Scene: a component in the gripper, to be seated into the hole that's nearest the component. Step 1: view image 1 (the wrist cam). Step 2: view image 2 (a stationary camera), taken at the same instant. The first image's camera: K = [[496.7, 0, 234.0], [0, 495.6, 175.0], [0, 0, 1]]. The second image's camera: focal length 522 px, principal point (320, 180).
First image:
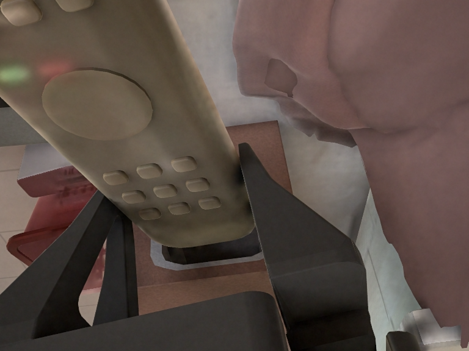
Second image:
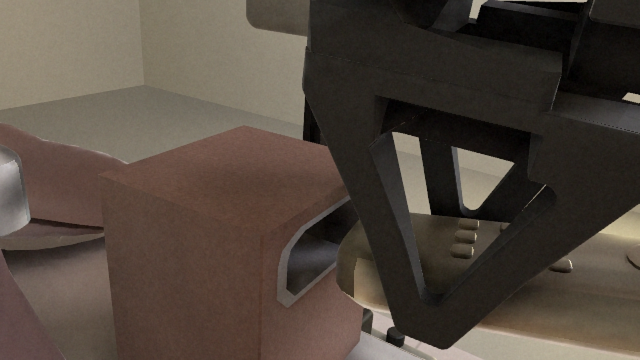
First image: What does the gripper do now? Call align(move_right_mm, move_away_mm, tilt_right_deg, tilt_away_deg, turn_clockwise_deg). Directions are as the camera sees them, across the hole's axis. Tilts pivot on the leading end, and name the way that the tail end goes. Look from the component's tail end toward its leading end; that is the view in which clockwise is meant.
align(0.6, 0.1, 12, 4, -4)
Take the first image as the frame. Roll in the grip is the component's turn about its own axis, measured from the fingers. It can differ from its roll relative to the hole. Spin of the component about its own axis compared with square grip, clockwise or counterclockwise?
clockwise
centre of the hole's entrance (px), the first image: (216, 238)
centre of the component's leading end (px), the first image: (212, 230)
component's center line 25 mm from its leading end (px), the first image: (191, 200)
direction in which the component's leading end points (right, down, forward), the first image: [0.27, 0.51, 0.82]
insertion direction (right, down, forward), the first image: [0.09, 0.63, 0.77]
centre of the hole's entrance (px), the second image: (326, 242)
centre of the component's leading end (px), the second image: (346, 248)
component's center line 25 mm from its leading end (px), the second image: (426, 259)
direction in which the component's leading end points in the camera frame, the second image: [-0.94, -0.09, 0.33]
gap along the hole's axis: 7 mm
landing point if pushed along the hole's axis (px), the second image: (327, 241)
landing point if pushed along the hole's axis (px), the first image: (214, 239)
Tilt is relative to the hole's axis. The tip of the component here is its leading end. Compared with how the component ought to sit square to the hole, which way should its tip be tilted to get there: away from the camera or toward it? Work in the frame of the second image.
Away from the camera
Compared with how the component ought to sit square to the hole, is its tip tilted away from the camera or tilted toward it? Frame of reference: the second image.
Toward it
